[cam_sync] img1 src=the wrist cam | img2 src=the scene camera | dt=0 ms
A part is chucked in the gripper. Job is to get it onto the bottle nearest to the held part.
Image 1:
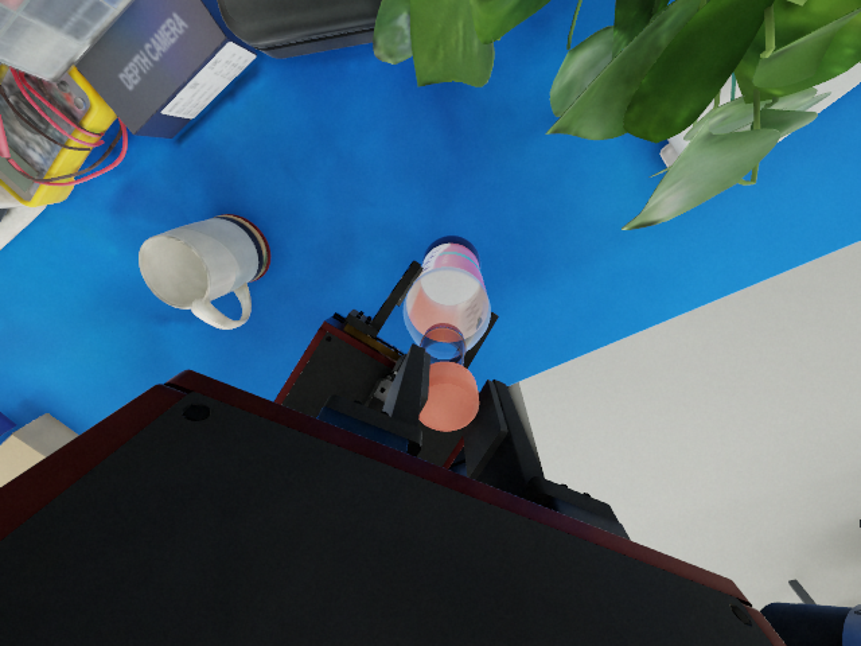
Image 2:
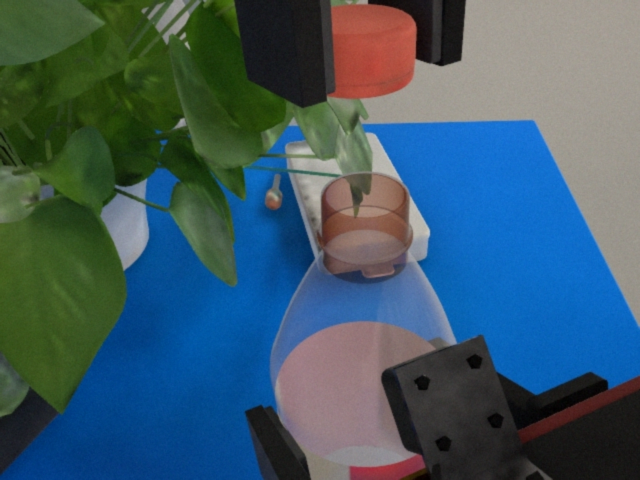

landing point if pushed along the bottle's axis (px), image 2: (356, 184)
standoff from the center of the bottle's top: 3.3 cm
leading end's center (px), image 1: (445, 387)
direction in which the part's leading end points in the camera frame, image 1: [0.05, -0.39, 0.92]
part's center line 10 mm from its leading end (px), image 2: (355, 38)
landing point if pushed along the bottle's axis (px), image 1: (447, 352)
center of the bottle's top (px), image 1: (441, 359)

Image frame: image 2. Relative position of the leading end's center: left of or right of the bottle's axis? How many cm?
left, 0.3 cm

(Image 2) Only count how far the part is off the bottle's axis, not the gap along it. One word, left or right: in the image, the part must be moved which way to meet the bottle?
right
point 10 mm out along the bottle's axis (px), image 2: (365, 164)

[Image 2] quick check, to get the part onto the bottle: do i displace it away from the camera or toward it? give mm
toward the camera, 5 mm

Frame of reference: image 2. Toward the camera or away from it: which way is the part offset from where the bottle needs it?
Away
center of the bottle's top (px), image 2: (365, 194)
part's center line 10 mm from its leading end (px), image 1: (445, 400)
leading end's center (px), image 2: (356, 76)

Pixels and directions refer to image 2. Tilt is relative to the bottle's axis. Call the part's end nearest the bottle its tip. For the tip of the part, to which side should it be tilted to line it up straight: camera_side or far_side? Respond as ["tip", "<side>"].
["tip", "far_side"]

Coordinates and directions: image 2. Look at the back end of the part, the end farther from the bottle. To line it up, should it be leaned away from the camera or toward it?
Toward it
